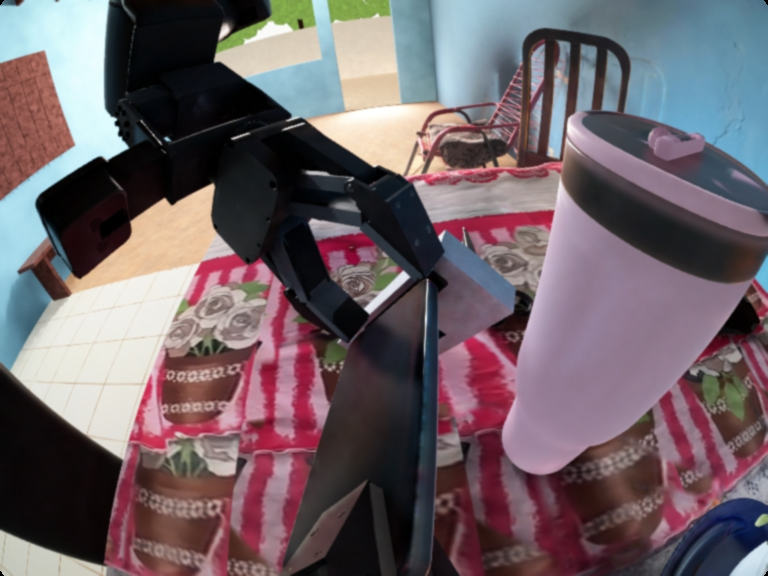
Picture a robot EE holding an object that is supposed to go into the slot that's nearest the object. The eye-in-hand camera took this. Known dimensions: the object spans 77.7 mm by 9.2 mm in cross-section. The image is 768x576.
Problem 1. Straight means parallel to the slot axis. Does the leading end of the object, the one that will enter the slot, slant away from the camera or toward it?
away
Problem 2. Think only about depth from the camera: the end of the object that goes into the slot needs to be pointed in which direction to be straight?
Toward the camera
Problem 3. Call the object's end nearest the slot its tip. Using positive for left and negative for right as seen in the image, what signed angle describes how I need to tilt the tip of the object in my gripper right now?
-8°
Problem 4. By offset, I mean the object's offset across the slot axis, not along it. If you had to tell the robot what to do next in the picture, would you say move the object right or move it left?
I'd say move it right.
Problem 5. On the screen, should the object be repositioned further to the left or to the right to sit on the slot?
It should be repositioned further to the right.
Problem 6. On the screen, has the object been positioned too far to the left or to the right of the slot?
It has been positioned too far to the left.
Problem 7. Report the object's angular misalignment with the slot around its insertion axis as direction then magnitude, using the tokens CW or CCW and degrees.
CW 7
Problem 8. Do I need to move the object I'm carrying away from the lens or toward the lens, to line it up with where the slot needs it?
I need to move it away from the lens.
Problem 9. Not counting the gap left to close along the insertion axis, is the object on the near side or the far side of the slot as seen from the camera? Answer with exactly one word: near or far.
near
